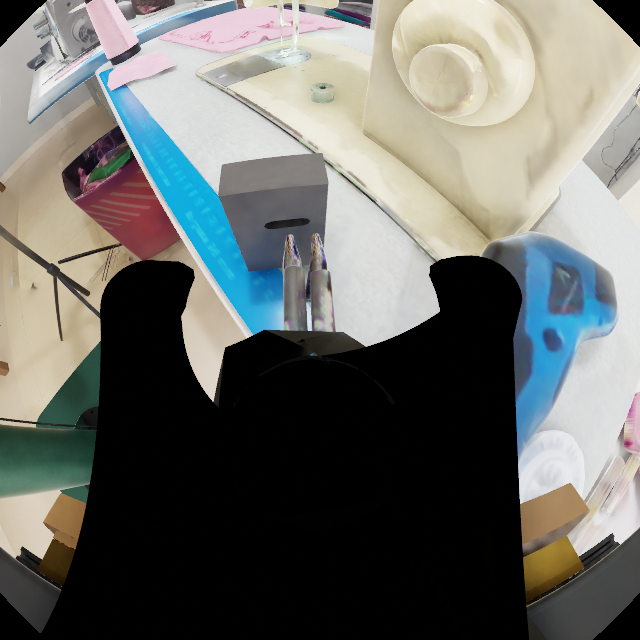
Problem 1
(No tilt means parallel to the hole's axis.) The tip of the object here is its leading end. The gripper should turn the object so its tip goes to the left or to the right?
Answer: So the tip goes to the left.
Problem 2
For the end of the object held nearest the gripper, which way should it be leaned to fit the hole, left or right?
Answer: right
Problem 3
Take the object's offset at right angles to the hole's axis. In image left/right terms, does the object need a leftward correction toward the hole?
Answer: Yes
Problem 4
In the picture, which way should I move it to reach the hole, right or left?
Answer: left
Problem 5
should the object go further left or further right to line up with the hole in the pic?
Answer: further left
